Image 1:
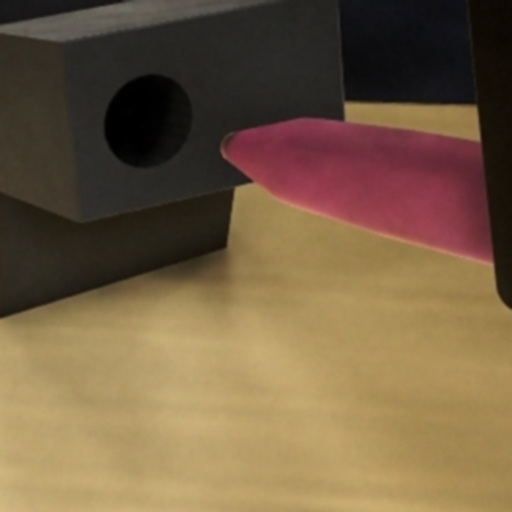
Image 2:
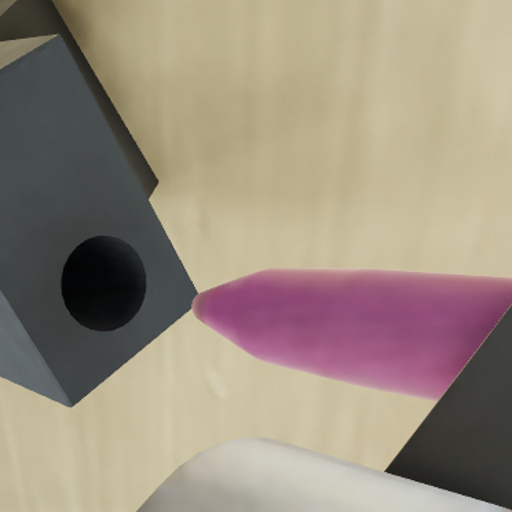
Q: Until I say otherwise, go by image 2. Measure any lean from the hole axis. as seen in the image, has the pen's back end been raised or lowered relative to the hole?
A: it's been raised.
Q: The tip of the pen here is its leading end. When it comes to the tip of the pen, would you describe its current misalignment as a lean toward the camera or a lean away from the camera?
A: Away
